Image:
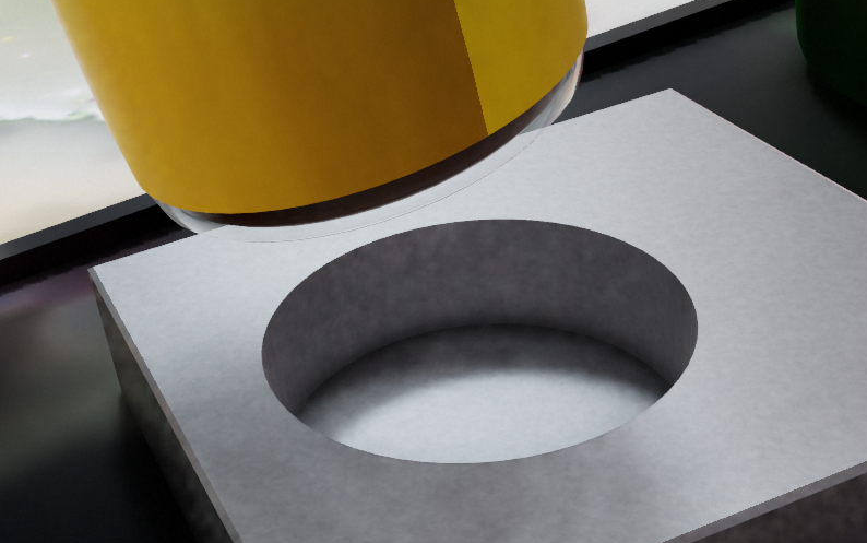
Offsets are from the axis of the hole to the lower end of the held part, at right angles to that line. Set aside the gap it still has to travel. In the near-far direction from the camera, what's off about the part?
It's too near the camera.

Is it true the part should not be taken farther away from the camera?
No

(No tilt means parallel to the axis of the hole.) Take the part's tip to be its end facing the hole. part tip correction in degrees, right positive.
-11

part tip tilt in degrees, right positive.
11

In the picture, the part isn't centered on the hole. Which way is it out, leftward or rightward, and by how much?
Leftward, 11 mm

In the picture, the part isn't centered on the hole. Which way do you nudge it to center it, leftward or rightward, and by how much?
Rightward, 11 mm

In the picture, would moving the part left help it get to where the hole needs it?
No
